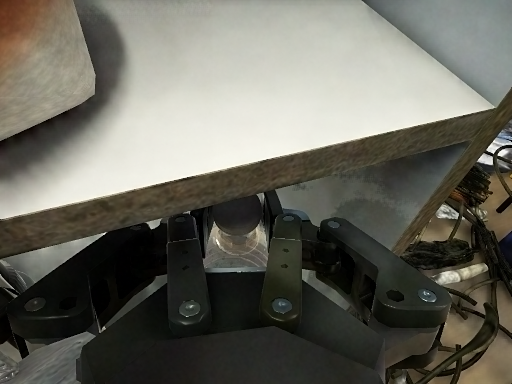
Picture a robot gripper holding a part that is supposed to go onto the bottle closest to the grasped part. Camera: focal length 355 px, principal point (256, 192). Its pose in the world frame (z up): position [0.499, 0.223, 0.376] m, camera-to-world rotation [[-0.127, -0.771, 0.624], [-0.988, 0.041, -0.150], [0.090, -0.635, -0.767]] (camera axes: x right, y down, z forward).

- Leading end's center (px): (237, 213)
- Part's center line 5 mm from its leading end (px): (237, 210)
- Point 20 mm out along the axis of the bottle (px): (240, 206)
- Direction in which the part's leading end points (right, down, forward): [-0.03, 0.43, 0.90]
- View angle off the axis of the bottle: 33.9 deg
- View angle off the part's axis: 22.3 deg
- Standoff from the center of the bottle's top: 10 mm
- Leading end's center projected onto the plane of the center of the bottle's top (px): (236, 223)
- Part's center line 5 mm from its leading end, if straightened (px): (237, 208)

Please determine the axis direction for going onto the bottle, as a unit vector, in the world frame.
[0.00, 0.00, -1.00]

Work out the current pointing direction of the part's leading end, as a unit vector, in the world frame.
[0.23, -0.09, -0.97]

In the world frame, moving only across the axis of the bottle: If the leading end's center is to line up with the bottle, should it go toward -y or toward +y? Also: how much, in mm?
-y, 1 mm

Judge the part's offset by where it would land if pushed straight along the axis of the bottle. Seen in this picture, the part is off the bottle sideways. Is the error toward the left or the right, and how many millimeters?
Toward the left, 1 mm

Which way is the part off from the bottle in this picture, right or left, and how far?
Left, 1 mm

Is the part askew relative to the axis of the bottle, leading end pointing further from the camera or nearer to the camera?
Further

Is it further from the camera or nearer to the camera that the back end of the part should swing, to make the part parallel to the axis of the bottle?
Further

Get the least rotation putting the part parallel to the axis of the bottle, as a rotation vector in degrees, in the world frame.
[5, 13, 0]

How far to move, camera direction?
3 mm toward the camera.

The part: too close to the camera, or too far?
Too far
